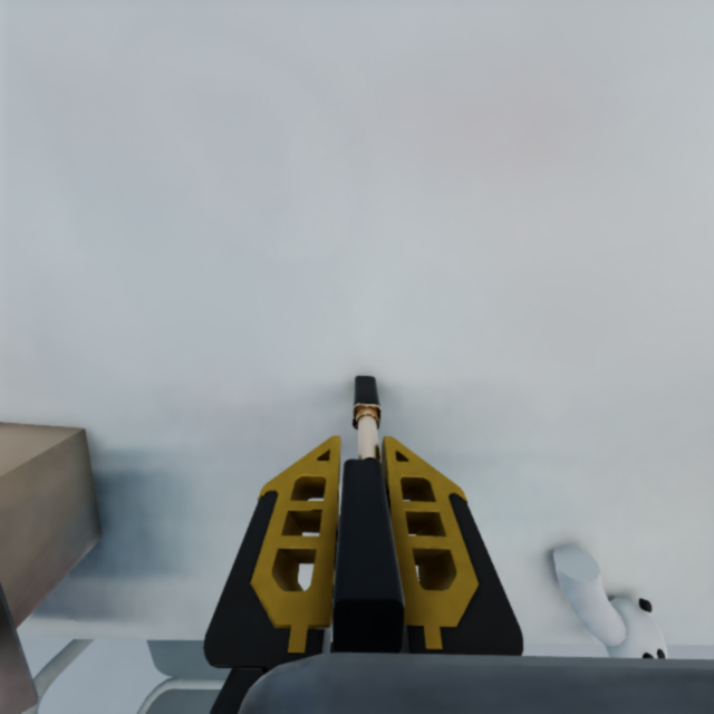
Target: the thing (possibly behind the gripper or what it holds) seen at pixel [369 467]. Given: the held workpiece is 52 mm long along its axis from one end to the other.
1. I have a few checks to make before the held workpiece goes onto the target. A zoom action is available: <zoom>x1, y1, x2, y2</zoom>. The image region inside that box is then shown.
<zoom>290, 440, 420, 570</zoom>
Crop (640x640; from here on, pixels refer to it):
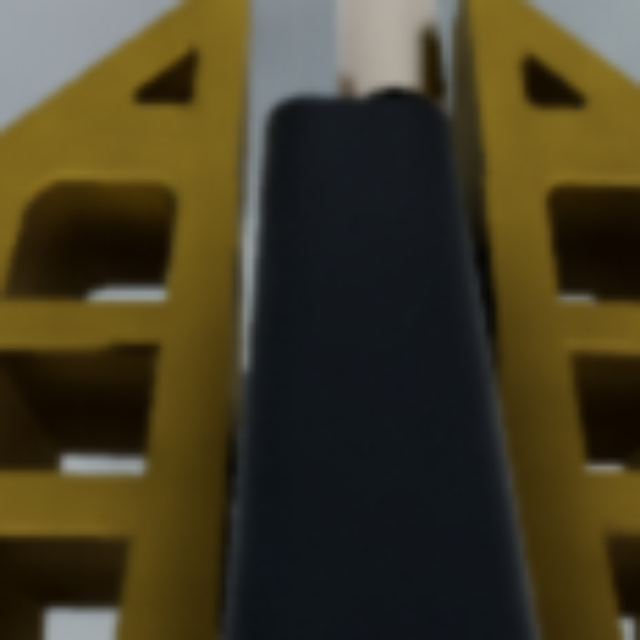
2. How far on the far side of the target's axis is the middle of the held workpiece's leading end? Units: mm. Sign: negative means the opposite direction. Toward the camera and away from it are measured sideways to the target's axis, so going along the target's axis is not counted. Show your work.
Leading end at (356, 182), target at (394, 136)
Gap along the axis ≈ 1.2 mm
Pushed straight on, it lands at (356, 171)
Its miss has a component of 34.0 px to the far side
Scale that way ≈ 10.36 px/mm
Offset = 34.0 / 10.36 = 3.3 mm
Final answer: 3.3
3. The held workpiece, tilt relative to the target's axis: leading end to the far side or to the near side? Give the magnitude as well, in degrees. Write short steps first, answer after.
Leading end at (356, 182)
30 mm back along its center line: (369, 490)
If it were straight, that would be at (363, 547)
The difference has a component of 52.8 px to the near side
At about 13.06 px/mm, that's 52.8 / 13.06 = 4.0 mm
Its rear end leans asin(4.0 / 30) = 8° that way, so its leading end points to the far side
Final answer: far side, 8°
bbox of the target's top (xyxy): [336, 87, 452, 184]
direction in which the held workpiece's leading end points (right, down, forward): [-0.01, -0.15, 0.99]
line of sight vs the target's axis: 39°
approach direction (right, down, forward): [0.00, -0.28, 0.96]
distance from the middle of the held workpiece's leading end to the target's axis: 4.6 mm
